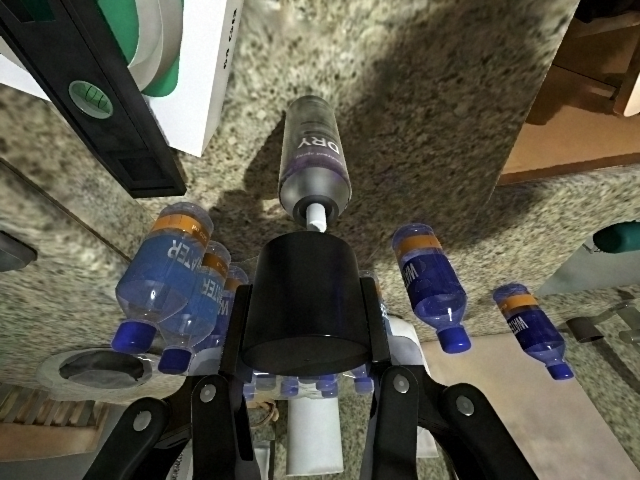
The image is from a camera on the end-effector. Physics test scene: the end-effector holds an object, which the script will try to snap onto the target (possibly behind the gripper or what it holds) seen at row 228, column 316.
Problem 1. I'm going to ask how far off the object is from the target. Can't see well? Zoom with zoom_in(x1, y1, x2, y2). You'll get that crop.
zoom_in(230, 190, 390, 350)
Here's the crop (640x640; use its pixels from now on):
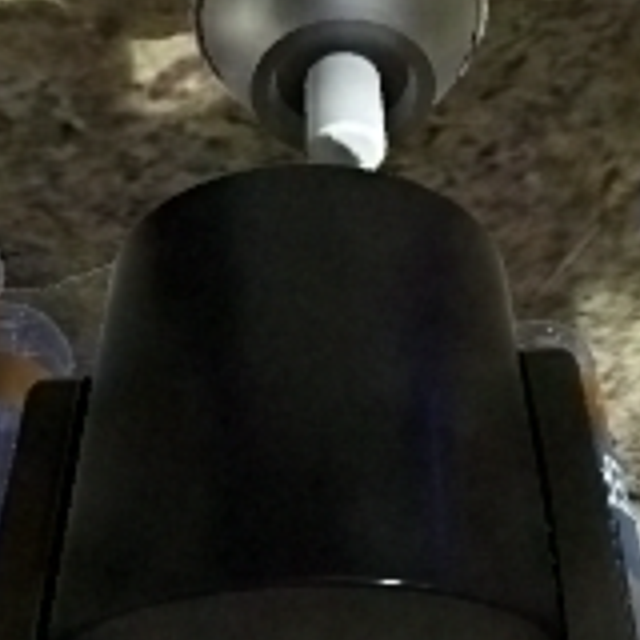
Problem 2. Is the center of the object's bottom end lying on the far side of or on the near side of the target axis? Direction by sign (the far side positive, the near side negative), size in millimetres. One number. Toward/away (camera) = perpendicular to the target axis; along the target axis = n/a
-1.1
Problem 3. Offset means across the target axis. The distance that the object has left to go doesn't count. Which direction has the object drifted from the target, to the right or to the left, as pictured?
It has drifted to the left.
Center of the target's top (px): (347, 155)
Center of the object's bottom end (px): (310, 299)
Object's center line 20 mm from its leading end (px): (310, 436)
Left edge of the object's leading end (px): (114, 305)
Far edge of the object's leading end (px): (317, 400)
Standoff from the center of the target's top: 27.4 mm
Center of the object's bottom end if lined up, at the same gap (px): (355, 302)
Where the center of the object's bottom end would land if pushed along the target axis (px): (307, 151)
